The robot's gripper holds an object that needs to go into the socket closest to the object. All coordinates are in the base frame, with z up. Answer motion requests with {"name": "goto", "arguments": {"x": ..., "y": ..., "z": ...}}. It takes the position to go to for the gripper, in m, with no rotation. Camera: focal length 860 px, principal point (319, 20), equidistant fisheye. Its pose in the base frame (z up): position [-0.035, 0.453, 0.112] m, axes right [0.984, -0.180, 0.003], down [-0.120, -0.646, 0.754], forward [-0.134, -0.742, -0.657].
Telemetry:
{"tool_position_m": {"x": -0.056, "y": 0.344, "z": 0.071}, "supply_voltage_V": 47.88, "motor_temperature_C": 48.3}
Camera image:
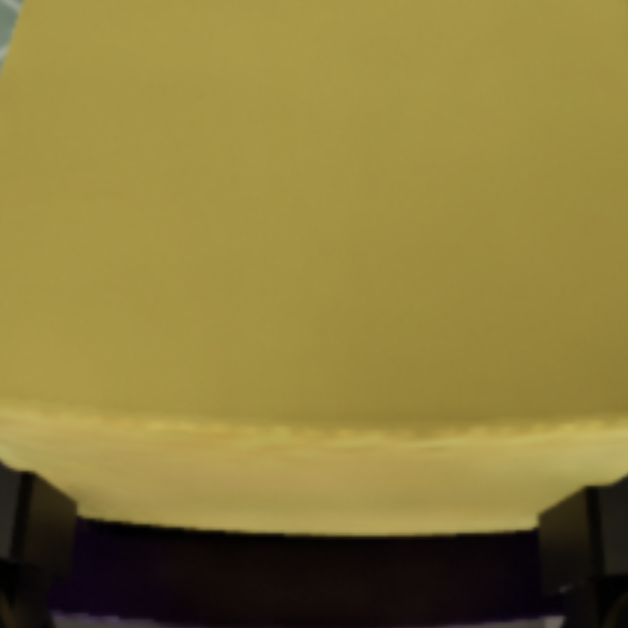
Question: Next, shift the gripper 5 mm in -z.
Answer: {"name": "goto", "arguments": {"x": -0.056, "y": 0.344, "z": 0.066}}
